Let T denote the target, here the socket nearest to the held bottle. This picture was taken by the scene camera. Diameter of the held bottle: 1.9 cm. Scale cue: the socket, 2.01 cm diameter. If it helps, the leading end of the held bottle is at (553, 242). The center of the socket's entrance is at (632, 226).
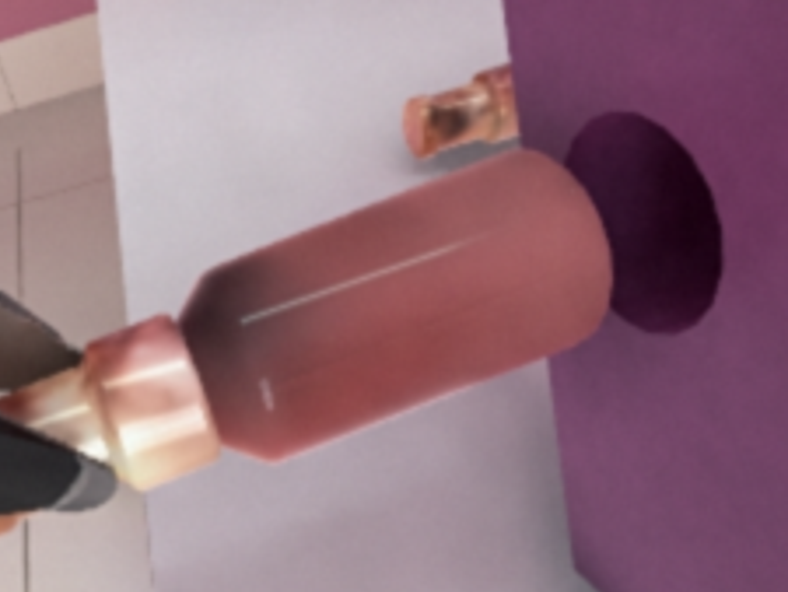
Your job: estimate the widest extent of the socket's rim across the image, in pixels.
232
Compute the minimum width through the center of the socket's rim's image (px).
149
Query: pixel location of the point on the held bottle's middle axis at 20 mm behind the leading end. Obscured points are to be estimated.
(351, 320)
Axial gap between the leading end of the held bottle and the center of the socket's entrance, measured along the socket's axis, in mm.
5 mm
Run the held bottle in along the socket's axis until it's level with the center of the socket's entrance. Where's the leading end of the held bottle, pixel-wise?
(604, 223)
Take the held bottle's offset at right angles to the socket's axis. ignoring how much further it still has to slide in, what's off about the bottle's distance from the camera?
it's too far
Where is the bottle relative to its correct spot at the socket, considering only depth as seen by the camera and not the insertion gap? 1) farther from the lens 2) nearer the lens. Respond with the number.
1
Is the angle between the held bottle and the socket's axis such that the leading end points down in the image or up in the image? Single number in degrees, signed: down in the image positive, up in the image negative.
-1
